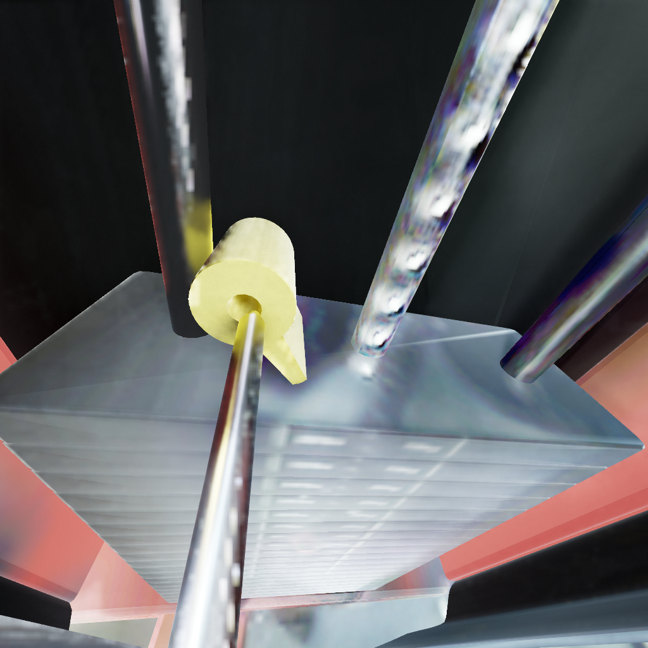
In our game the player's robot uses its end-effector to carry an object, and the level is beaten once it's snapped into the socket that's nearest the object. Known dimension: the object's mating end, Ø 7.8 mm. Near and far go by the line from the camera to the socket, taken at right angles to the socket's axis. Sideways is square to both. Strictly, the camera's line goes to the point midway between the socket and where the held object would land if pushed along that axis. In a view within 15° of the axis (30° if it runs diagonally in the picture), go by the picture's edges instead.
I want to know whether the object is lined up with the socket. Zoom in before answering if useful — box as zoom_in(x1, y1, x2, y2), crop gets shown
zoom_in(200, 290, 300, 390)
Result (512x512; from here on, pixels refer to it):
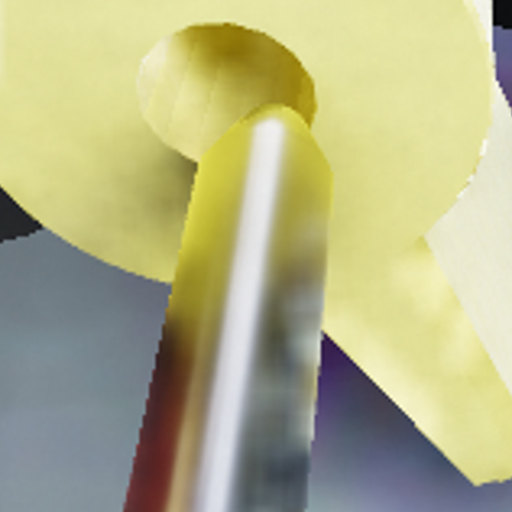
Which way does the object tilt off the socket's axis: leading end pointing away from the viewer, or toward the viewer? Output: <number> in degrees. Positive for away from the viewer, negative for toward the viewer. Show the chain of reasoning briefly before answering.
If it were straight, the object would be seen about 35° from end-on
It's seen about 39° from end-on
Its tail end leans 39 - 35 = 4° away from the viewer, so its leading end points toward the viewer
So: -4
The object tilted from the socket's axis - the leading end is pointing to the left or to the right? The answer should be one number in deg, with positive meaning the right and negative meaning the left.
-2
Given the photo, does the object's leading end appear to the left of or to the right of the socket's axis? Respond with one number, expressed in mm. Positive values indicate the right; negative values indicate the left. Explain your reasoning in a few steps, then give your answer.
Leading end at [274, 129], socket at [228, 98]
Gap along the axis ≈ 3.0 mm
Pushed straight in, it lands at [279, 102]
Its miss has a component of 51.2 px to the right
Scale that way ≈ 16.25 px/mm
Offset = 51.2 / 16.25 = 3.2 mm
So: 3.2
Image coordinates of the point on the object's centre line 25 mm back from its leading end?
[224, 455]
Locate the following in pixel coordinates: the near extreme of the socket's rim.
[244, 25]
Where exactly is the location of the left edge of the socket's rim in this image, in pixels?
[136, 77]
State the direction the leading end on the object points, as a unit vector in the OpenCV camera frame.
[-0.12, -0.65, 0.75]
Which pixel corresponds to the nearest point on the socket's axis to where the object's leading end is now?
[221, 124]
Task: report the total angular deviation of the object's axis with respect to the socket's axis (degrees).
4 degrees
